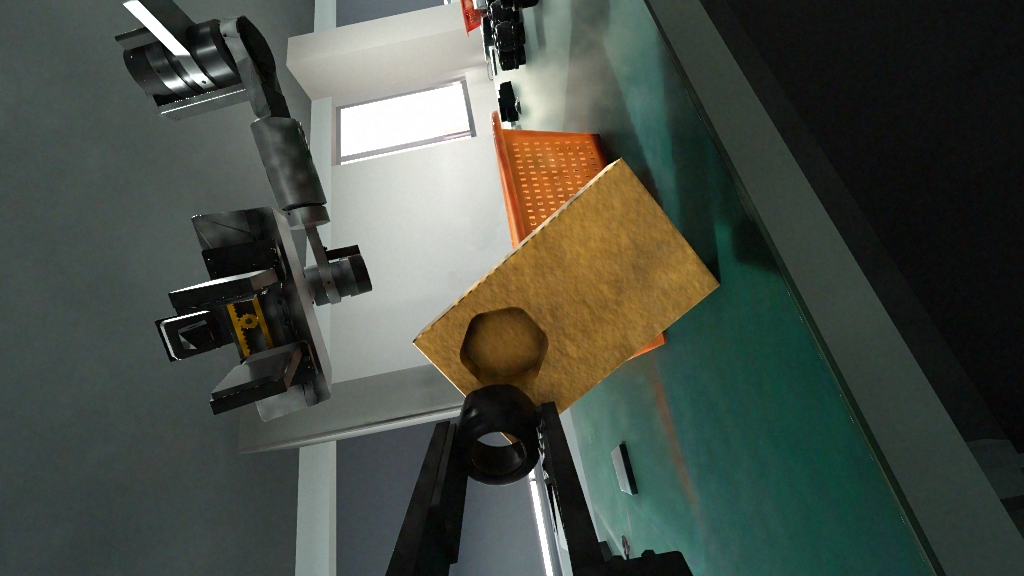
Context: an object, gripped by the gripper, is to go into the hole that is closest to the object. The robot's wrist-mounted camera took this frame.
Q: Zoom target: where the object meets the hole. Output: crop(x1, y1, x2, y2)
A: crop(350, 246, 680, 576)
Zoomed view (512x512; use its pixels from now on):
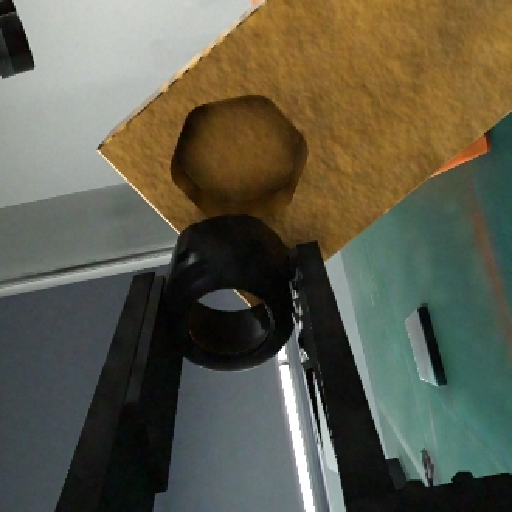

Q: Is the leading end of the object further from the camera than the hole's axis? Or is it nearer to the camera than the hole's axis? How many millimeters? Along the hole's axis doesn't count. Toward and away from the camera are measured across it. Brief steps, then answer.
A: Leading end at (230, 266), hole at (239, 160)
Gap along the axis ≈ 10.6 mm
Pushed straight in, it lands at (231, 249)
Its miss has a component of 89.0 px further from the camera
Scale that way ≈ 2.81 px/mm
Offset = 89.0 / 2.81 = 31.7 mm
Answer: Further, 31.7 mm

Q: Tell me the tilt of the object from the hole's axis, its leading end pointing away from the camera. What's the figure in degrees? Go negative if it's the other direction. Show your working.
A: If it were straight, the object would be seen about 30° from end-on
It's seen about 36° from end-on
Its tail end leans 36 - 30 = 6° further from the camera, so its leading end points nearer to the camera
Answer: -6
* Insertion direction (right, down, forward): [-0.02, -0.18, 0.98]
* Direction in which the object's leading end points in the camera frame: [-0.02, -0.27, 0.96]
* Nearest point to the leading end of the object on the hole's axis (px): (239, 172)
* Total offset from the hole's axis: 31.8 mm
